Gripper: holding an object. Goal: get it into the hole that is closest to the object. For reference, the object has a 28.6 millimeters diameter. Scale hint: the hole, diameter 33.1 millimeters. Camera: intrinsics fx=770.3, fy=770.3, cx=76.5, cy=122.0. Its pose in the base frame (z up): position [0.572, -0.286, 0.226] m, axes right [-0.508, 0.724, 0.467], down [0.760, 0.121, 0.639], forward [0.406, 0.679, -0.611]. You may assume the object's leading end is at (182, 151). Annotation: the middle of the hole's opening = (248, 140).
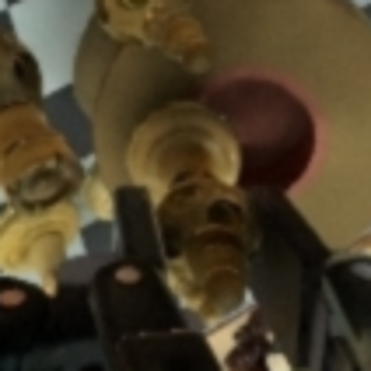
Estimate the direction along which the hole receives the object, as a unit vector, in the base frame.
[0.00, 0.70, -0.72]
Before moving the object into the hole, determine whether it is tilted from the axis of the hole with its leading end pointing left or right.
left
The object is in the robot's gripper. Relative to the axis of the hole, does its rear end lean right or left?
right
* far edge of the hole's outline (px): (246, 199)
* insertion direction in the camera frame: [0.17, -0.38, 0.91]
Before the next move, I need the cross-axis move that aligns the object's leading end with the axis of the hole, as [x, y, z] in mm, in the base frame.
[-10.9, 9.0, 8.7]
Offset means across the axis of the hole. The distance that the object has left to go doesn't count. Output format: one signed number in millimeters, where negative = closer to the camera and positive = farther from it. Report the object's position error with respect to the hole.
1.9
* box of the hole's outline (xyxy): [181, 78, 315, 198]
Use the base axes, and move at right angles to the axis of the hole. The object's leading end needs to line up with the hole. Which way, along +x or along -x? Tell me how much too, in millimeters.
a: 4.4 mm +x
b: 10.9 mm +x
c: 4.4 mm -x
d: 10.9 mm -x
d
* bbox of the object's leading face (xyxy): [125, 97, 237, 202]
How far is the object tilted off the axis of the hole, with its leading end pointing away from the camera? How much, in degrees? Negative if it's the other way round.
+2.7
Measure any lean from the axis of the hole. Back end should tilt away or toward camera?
away
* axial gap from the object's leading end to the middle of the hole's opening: 3.2 mm
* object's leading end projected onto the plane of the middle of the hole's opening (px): (182, 146)
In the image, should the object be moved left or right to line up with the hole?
Right
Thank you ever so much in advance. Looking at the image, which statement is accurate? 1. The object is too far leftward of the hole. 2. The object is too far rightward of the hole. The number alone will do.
1
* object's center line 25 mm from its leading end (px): (195, 192)
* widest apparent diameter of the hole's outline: 134 px
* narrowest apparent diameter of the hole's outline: 120 px
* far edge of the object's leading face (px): (182, 203)
